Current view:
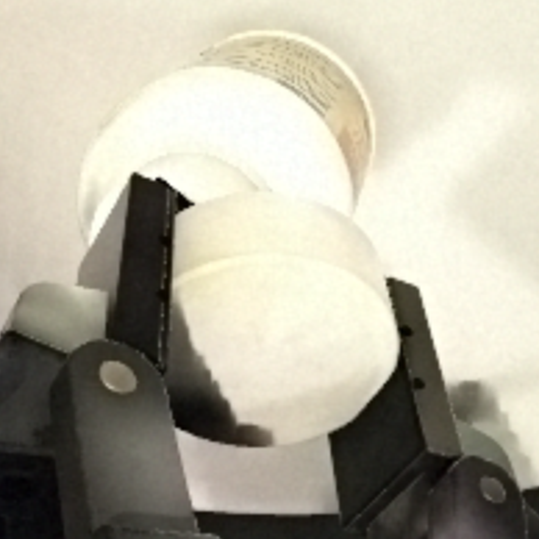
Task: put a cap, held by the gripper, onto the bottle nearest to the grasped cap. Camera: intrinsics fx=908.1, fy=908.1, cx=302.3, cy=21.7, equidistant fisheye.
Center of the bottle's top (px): (173, 256)
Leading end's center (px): (258, 293)
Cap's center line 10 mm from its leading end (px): (261, 337)
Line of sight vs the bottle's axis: 27°
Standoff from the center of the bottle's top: 12.6 mm
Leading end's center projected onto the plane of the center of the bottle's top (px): (272, 264)
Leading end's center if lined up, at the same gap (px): (151, 284)
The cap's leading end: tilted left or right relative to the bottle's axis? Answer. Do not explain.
Left
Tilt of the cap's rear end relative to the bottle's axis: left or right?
Right
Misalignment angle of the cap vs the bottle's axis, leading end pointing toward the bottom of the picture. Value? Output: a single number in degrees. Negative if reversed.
-17
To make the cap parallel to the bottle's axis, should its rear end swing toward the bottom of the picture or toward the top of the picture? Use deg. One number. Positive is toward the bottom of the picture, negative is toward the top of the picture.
-17
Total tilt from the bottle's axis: 22°
